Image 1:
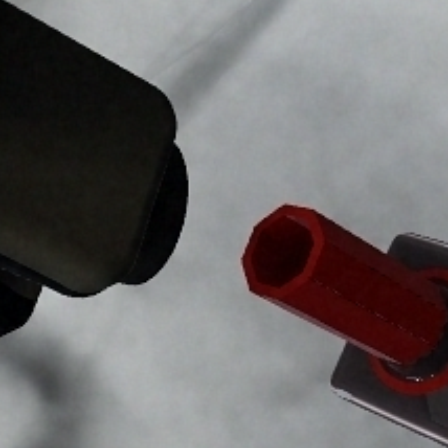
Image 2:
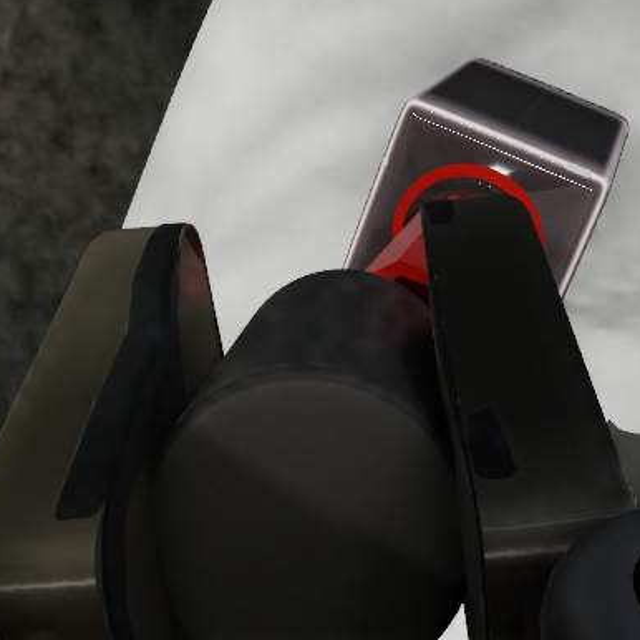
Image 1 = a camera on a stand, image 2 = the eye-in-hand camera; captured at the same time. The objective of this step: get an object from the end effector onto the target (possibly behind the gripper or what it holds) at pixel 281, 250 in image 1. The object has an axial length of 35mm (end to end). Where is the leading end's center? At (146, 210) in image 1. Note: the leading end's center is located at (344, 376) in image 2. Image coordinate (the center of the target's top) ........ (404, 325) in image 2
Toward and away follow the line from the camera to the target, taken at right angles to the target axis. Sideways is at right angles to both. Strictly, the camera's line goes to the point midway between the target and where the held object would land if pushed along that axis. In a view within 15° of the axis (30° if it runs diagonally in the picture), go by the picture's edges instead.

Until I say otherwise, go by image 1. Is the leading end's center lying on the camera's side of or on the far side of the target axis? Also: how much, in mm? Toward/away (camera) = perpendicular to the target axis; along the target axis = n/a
1 mm to the camera's side
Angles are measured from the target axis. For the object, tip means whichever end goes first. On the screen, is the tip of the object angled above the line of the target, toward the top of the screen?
Yes
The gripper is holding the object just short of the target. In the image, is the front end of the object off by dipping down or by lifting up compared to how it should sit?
up
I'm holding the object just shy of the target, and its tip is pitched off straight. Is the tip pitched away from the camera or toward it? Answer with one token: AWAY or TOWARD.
TOWARD
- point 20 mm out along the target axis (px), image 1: (171, 189)
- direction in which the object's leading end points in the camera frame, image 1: [0.85, 0.17, 0.49]
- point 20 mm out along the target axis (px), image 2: (351, 406)
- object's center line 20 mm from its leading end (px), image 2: (327, 450)
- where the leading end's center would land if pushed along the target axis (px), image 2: (407, 289)
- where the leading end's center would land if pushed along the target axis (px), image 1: (275, 278)
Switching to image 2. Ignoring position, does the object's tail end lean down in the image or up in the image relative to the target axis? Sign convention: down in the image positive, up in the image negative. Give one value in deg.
-9
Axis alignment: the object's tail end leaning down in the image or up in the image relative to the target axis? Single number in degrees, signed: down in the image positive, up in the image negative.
-9
